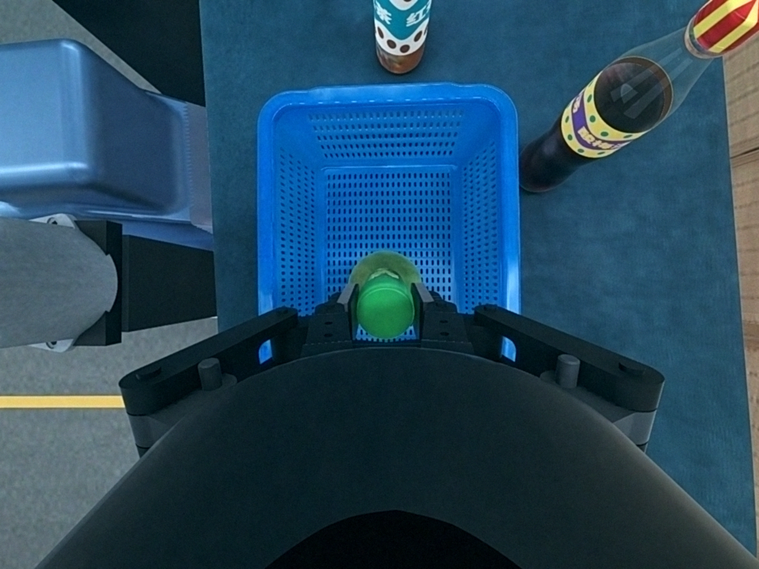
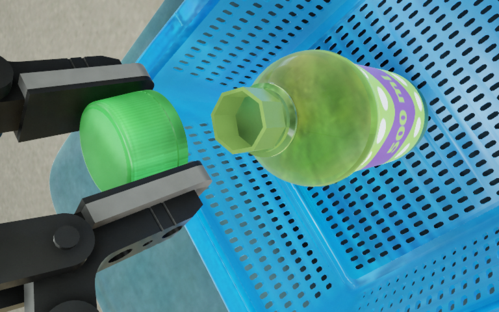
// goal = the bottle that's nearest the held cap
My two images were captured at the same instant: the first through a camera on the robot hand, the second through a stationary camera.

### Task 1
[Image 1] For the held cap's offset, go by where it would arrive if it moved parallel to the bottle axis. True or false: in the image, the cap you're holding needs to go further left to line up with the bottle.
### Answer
True
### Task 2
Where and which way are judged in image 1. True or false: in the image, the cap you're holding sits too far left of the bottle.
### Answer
False
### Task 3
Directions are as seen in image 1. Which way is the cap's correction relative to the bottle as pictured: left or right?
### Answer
Left
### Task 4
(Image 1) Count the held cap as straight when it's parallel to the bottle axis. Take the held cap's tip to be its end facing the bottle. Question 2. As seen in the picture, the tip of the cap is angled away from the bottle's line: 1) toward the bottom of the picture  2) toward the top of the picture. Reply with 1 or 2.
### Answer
2
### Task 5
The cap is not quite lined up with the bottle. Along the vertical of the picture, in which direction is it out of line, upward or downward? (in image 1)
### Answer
Downward
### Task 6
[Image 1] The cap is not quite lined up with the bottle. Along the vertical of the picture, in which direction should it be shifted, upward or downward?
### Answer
Upward
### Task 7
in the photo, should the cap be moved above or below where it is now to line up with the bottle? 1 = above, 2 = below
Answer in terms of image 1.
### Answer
1
